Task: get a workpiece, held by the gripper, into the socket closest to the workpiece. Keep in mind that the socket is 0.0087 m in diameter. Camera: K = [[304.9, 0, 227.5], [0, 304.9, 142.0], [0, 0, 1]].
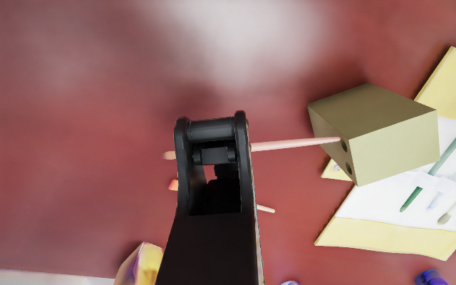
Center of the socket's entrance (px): (343, 145)
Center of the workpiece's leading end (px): (339, 138)
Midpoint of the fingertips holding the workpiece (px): (230, 145)
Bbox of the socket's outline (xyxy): [340, 138, 347, 152]
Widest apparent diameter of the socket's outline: 15 px
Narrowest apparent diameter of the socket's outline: 4 px
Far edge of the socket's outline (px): (341, 146)
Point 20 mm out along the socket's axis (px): (311, 156)
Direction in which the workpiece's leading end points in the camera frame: [0.99, -0.10, -0.09]
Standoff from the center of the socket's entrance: 1.4 mm
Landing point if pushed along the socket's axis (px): (342, 138)
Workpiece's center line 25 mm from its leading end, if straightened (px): (299, 152)

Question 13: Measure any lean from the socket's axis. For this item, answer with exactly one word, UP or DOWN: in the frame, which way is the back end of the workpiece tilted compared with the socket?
UP

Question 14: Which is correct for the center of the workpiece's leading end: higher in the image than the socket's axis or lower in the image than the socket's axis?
Higher

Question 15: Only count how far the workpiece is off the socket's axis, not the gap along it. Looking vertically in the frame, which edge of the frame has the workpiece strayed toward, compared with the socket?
The top edge

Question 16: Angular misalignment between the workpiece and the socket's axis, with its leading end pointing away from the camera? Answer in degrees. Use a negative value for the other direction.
0
